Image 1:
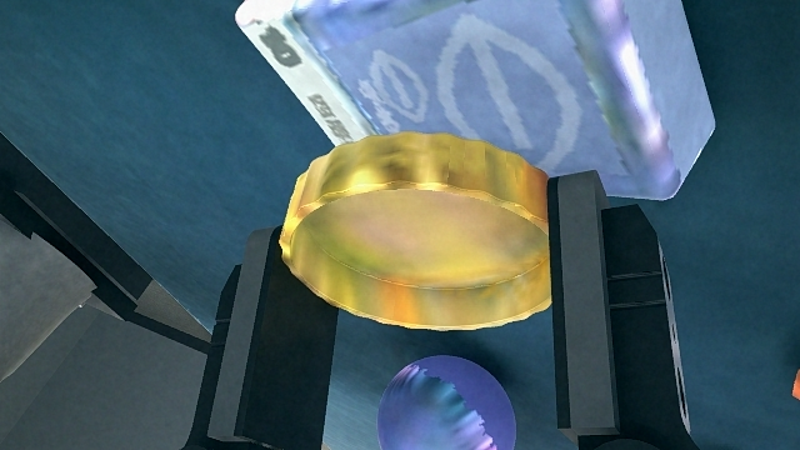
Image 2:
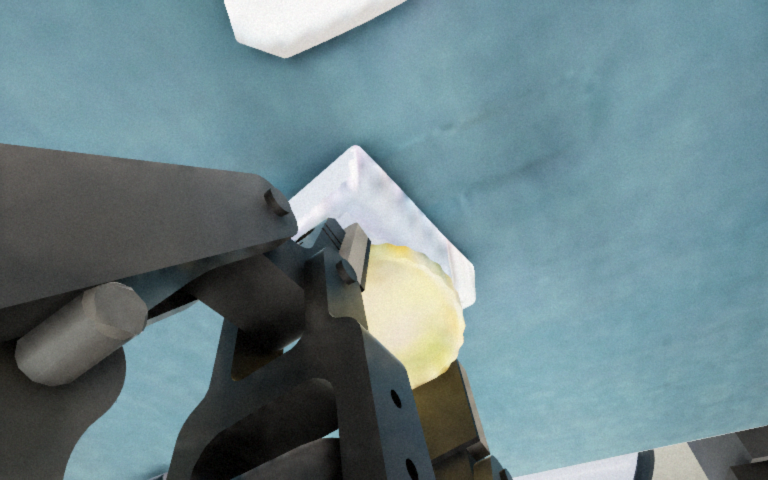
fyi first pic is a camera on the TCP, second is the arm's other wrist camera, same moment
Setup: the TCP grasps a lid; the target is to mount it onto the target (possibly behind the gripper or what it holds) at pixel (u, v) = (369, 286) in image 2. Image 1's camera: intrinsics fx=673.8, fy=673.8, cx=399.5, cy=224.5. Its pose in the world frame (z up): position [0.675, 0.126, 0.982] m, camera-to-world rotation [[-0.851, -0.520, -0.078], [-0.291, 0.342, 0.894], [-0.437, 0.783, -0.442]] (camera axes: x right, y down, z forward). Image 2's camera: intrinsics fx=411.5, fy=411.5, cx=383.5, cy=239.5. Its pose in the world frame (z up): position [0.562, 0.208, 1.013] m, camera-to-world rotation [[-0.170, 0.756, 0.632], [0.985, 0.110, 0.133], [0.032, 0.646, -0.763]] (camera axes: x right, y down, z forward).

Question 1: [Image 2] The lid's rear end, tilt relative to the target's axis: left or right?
Left
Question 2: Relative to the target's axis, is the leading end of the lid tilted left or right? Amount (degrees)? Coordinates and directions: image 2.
Right, 6°
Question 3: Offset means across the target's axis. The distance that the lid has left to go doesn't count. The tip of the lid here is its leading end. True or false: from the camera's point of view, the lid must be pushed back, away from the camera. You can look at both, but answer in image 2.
True
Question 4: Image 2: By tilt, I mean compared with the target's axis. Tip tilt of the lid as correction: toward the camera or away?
As correction, the tip should be tilted 19° toward the camera.
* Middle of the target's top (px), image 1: (438, 107)
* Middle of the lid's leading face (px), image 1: (429, 220)
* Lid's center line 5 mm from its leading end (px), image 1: (426, 244)
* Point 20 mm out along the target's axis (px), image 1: (388, 192)
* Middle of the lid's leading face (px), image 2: (385, 311)
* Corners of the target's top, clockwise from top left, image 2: (246, 265), (351, 186), (478, 305), (381, 355)
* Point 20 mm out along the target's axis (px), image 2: (369, 331)
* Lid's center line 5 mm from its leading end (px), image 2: (384, 320)
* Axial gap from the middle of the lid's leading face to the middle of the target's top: 0.018 m
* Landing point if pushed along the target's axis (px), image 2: (383, 270)
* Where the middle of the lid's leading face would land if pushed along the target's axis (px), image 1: (471, 142)
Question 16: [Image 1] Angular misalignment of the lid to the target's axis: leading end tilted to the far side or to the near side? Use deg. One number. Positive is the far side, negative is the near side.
8
